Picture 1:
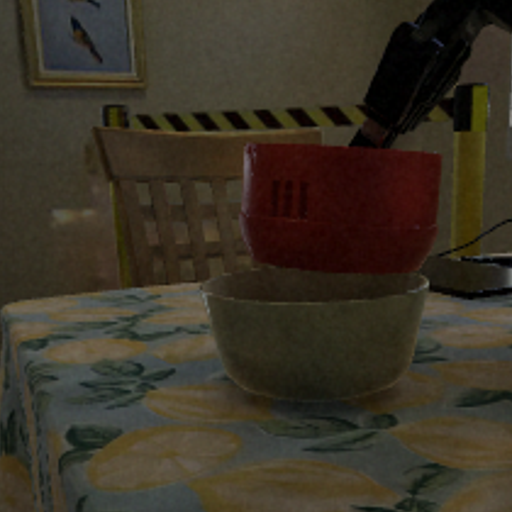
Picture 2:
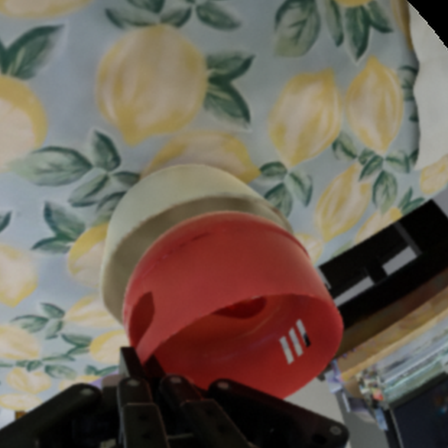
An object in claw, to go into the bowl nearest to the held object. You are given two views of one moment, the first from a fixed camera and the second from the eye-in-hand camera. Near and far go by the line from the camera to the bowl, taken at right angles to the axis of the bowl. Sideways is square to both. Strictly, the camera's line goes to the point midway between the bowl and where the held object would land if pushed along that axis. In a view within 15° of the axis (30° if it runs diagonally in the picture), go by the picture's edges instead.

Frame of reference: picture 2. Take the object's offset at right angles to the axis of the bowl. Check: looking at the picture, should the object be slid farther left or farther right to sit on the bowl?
Farther left
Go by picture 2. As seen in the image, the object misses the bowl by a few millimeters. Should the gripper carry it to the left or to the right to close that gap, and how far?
To the left, 5 mm
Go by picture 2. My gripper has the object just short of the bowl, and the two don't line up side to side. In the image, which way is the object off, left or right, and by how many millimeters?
Right, 5 mm
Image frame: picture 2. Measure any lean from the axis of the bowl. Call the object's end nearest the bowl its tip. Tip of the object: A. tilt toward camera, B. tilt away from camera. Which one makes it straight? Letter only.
A
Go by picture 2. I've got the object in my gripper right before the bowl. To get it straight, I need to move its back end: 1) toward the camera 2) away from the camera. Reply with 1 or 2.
2
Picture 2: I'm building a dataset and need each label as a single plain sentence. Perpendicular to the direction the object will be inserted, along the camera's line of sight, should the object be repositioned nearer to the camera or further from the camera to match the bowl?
It should be repositioned further from the camera.
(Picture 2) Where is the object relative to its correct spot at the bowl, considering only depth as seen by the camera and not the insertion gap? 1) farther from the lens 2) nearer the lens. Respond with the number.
2
